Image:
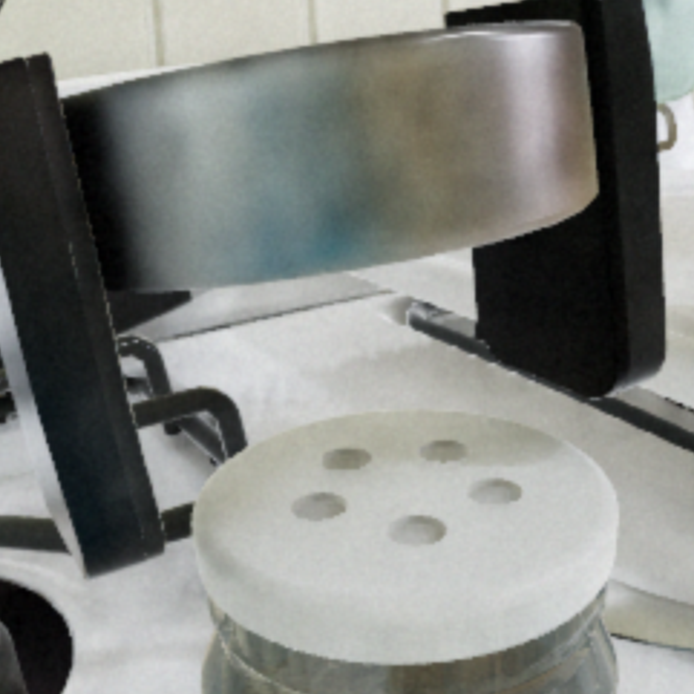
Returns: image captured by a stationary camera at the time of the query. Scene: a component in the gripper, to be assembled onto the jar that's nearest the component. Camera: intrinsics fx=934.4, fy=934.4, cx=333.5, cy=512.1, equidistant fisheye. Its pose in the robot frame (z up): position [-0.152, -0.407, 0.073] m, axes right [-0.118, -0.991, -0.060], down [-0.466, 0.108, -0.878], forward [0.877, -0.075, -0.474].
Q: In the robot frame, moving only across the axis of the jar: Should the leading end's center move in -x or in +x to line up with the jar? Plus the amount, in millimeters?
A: -x, 1.0 mm
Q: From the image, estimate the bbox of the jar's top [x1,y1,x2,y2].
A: [192, 405, 616, 603]
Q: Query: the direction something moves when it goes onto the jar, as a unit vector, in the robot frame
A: [0.00, 0.00, -1.00]
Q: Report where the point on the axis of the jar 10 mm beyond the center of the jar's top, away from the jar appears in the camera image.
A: x=400, y=382
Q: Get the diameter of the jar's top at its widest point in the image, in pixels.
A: 424 px
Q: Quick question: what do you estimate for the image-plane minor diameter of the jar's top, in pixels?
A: 198 px
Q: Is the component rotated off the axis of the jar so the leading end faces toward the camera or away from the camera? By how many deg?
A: Toward, 1°
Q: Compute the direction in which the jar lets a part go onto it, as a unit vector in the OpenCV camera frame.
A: [0.06, 0.88, 0.47]
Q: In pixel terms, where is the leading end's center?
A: x=330, y=218
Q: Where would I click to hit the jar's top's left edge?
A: x=191, y=494
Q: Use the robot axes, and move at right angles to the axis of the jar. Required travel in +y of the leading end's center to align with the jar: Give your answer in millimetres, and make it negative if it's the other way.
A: -5.2
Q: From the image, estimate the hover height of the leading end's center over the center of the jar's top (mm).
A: 24.6 mm
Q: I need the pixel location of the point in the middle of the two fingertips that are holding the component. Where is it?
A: x=362, y=456
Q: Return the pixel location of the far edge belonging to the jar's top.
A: x=395, y=404
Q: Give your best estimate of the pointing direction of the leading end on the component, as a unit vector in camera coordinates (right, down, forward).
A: [0.15, 0.88, 0.46]
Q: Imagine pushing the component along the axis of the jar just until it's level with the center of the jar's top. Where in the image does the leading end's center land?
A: x=346, y=486
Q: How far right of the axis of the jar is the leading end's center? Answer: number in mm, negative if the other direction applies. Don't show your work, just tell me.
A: -5.3
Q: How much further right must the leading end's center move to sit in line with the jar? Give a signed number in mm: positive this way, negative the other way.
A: 5.3
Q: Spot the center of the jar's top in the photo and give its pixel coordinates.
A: x=404, y=484
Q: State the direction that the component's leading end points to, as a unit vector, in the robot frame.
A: [-0.02, -0.09, -1.00]
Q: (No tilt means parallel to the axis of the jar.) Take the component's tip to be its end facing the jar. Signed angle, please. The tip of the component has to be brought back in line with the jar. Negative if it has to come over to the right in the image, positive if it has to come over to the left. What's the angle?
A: 5°
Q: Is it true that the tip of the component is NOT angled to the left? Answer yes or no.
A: yes
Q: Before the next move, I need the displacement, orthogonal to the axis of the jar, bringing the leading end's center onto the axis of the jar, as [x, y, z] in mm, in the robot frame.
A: [-1.0, -5.2, 0.0]
